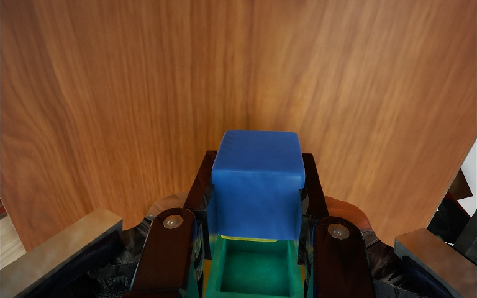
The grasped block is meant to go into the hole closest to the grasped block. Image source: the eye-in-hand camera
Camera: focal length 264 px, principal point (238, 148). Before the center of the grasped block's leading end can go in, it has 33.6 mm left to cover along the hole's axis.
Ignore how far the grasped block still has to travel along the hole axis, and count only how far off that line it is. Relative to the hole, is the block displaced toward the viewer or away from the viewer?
Toward the viewer
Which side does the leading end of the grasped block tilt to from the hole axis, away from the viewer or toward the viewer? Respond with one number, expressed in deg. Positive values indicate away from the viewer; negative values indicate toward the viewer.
1
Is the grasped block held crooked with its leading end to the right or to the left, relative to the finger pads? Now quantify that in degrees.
0 degrees
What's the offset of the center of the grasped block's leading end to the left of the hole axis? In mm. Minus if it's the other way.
-0.3
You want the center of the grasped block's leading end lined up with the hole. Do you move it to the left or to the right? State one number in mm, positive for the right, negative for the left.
-0.3
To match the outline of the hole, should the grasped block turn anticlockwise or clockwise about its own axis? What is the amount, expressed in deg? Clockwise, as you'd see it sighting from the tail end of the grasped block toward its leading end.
Anticlockwise, 1 degree
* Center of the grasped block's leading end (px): (257, 211)
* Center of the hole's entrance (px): (255, 259)
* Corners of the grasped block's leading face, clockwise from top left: (227, 186), (291, 189), (296, 243), (215, 237)
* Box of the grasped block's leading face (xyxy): [215, 186, 296, 243]
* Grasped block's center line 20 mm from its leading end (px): (258, 171)
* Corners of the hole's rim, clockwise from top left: (225, 229), (288, 233), (295, 297), (214, 291)
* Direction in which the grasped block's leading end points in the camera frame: [0.02, 0.87, 0.50]
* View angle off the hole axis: 39 degrees
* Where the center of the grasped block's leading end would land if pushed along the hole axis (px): (256, 264)
